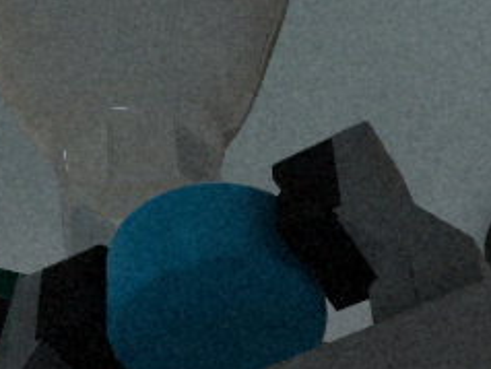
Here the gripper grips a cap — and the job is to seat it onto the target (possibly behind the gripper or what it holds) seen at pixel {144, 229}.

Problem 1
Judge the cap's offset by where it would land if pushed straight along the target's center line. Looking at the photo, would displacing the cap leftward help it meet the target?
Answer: Yes

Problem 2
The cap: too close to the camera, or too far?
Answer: Too far

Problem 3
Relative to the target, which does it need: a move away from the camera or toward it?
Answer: toward

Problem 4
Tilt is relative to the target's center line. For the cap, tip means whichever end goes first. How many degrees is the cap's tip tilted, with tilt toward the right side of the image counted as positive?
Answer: 2°

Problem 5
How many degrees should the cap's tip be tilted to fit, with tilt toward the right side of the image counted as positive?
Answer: -2°

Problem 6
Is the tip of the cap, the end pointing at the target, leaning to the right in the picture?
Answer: Yes

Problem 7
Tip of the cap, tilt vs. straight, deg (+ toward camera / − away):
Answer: -4°

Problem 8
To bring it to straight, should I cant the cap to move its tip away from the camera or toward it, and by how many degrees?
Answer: Tip toward the camera, 4°

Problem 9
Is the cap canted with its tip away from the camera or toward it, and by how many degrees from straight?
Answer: Tip away from the camera, 4°
